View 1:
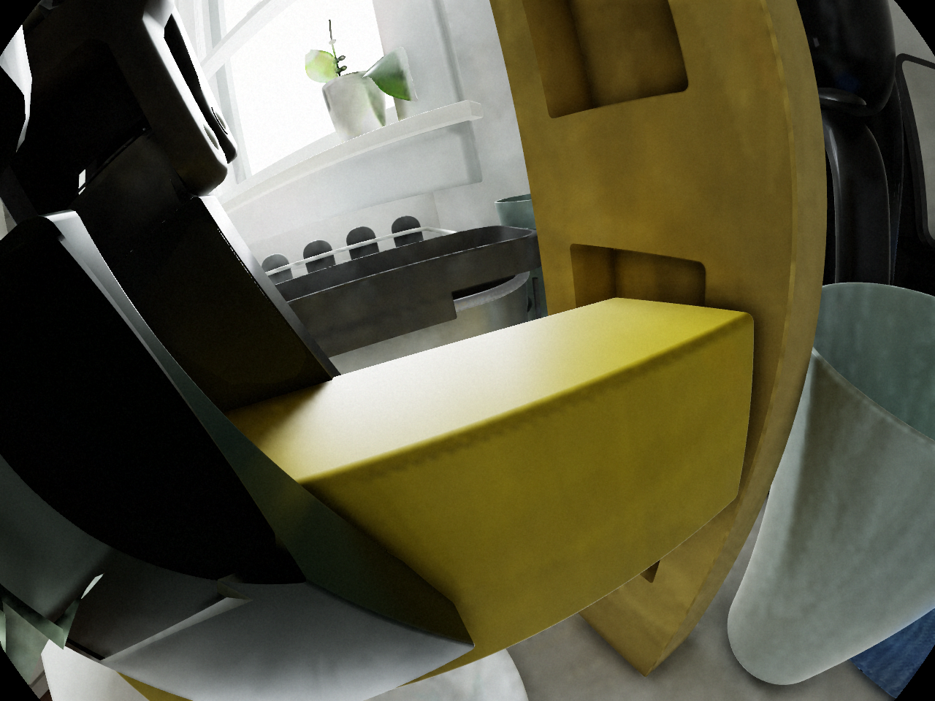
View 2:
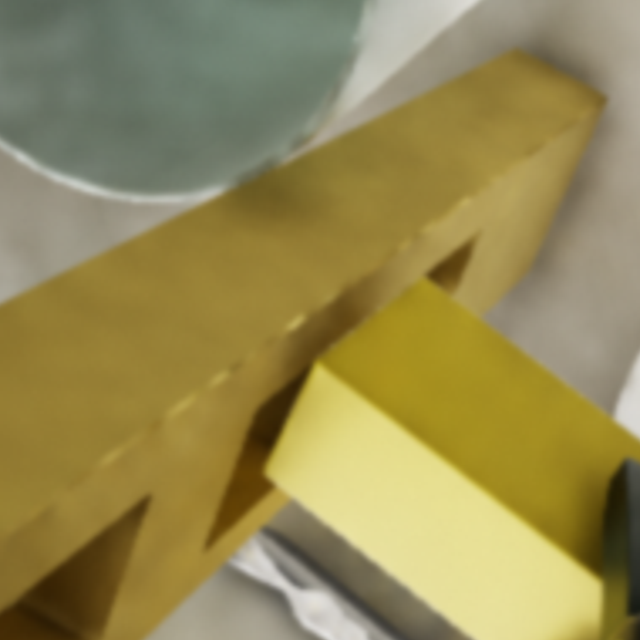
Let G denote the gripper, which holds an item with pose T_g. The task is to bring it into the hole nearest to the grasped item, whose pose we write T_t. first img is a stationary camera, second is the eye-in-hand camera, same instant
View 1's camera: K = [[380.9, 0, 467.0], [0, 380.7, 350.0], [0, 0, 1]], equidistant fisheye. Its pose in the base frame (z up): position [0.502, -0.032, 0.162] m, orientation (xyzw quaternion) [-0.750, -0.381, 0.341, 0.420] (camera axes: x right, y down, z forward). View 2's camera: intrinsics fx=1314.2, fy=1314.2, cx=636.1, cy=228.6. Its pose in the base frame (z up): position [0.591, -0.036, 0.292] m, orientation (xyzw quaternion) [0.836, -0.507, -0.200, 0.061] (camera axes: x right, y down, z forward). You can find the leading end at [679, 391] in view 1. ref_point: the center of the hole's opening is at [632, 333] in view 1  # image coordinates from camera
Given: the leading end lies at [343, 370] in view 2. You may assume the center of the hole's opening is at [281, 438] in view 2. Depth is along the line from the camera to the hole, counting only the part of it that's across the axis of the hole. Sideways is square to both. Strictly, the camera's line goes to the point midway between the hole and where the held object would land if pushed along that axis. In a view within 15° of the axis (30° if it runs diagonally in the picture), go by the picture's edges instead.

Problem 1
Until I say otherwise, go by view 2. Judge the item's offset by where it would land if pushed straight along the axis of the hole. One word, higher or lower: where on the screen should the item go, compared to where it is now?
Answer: lower

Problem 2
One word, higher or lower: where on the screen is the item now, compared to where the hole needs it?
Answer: higher

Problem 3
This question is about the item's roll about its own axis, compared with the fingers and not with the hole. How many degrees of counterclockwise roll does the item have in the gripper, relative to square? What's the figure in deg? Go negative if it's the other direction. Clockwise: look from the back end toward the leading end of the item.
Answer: +14

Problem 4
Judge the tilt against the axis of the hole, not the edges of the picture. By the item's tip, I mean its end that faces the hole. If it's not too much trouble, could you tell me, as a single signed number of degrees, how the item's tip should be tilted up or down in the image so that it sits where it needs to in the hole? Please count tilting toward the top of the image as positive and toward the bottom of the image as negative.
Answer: -7°

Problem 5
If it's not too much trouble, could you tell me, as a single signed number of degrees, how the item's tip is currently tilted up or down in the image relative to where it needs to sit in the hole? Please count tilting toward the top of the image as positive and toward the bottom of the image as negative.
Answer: +7°

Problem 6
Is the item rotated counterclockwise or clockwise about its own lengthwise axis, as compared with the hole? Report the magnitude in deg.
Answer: 9 deg counterclockwise
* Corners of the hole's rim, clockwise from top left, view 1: [569, 243], [705, 262], [690, 433], [581, 378]
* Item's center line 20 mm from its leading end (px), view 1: [579, 441]
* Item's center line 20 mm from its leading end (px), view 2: [446, 450]
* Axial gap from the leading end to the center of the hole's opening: 3.5 mm
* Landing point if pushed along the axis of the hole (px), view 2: [323, 359]
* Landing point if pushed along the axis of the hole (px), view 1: [691, 382]
